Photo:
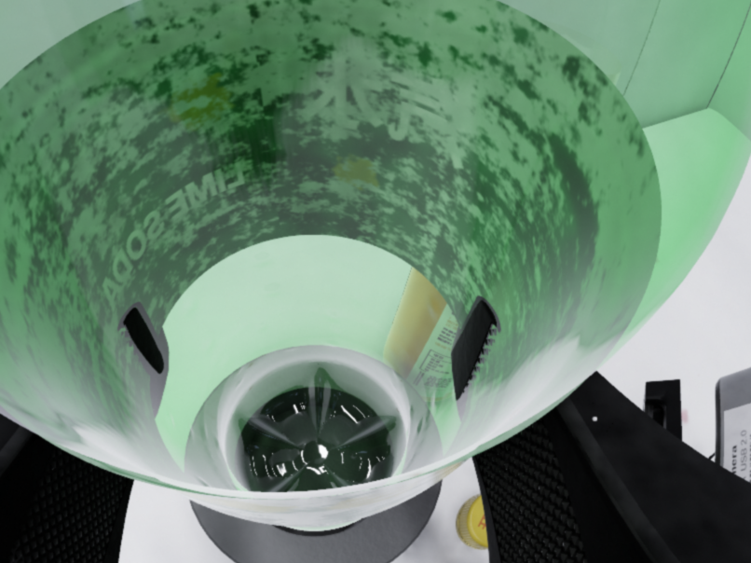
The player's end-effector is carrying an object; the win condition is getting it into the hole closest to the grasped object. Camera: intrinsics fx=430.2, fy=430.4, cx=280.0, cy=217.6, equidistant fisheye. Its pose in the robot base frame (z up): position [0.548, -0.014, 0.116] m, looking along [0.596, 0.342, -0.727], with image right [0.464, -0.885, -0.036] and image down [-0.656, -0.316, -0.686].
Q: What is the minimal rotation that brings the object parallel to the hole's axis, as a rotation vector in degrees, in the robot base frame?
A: [2, 3, 0]

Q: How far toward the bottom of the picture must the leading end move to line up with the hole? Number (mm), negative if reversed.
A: +0.4

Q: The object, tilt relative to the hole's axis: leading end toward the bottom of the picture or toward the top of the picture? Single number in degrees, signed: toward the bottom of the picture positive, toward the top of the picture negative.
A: -1.2

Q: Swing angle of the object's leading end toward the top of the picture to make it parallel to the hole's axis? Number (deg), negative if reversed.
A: -1.2

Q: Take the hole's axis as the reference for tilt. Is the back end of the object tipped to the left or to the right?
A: left

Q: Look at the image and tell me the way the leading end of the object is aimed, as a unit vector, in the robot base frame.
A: [0.04, -0.04, -1.00]

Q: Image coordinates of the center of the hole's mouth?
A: (315, 459)

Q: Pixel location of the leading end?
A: (316, 456)

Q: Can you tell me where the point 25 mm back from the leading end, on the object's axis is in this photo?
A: (315, 443)

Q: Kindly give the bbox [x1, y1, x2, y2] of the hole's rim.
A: [234, 387, 394, 536]

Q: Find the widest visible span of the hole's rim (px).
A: 160

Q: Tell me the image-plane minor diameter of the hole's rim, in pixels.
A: 148

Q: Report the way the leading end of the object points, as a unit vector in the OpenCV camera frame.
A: [0.09, 0.67, 0.74]

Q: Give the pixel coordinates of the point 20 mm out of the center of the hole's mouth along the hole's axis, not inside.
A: (317, 448)

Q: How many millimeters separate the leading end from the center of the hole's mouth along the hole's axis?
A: Hard to tell from nearly end-on: about 0 to 18 mm. A side view would settle it.

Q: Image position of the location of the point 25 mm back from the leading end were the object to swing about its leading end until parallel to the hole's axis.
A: (319, 441)

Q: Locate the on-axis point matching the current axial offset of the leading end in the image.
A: (315, 457)
